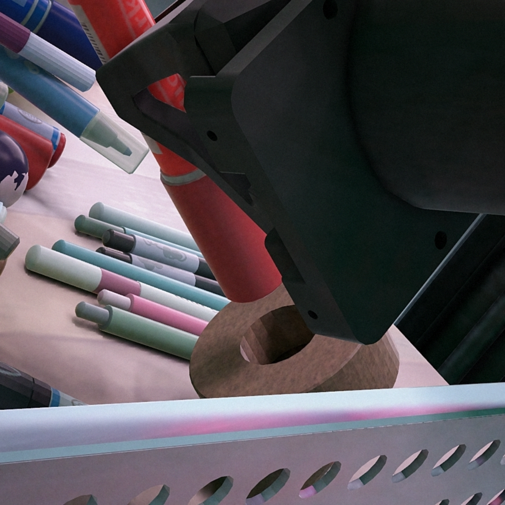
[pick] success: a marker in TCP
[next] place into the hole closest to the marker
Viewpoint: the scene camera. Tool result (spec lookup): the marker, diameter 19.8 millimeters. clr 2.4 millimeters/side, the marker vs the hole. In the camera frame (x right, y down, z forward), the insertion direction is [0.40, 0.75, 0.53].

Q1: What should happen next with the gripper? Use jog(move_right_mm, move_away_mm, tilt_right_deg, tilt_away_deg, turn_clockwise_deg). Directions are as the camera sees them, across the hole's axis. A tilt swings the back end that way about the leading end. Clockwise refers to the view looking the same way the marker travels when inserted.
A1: jog(-1.7, -3.6, 0, 0, 0)
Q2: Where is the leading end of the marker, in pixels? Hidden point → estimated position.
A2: (257,281)
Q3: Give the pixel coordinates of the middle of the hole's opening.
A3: (279,334)
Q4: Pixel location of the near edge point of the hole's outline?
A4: (291,356)
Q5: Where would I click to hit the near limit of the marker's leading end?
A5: (266,298)
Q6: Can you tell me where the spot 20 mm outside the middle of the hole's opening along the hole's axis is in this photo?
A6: (251,283)
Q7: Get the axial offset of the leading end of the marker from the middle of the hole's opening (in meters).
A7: 0.0173 m
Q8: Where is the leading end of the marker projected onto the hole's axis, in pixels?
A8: (255,290)
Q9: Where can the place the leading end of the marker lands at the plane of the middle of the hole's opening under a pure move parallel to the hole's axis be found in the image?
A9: (280,324)
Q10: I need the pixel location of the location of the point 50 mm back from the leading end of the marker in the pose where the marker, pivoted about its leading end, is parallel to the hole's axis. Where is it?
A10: (181,143)
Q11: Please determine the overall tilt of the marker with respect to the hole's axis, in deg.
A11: 0.5°
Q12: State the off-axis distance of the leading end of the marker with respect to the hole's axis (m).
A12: 0.0040 m
